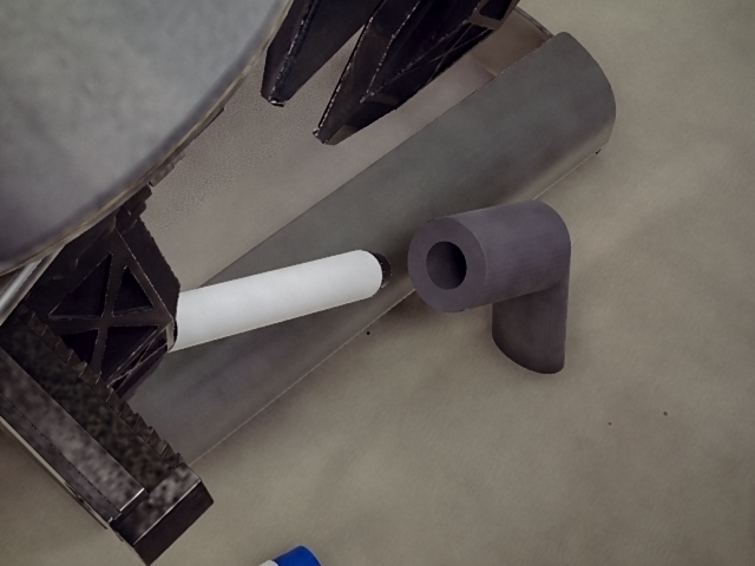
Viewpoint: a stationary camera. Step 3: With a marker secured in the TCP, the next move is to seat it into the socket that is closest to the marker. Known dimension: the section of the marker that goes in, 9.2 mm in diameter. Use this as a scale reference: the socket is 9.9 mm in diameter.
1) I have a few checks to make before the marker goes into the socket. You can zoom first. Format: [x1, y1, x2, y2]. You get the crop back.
[250, 140, 490, 380]
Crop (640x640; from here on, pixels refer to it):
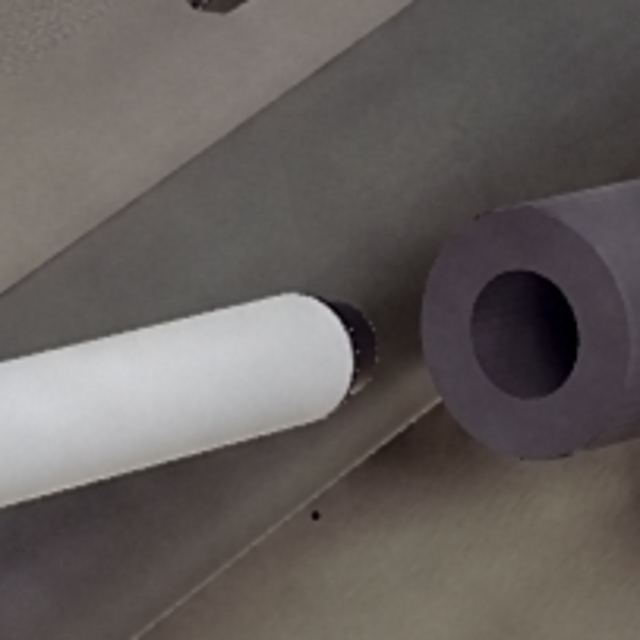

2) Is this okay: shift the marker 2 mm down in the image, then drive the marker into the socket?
Not yet. Swing the marker's back end 4.8 degrees away from the camera, pivoting on its leading end. Then make that move, and slide it straight in.
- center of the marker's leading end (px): [337, 347]
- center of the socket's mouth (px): [524, 334]
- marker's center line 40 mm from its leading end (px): [26, 427]
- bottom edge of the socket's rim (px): [539, 398]
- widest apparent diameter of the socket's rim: 131 px
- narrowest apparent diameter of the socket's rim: 106 px
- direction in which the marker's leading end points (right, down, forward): [0.52, -0.14, 0.84]
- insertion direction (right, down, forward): [0.59, -0.14, 0.80]
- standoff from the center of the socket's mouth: 23 mm
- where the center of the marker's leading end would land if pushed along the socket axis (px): [521, 305]
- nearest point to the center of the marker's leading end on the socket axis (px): [340, 378]
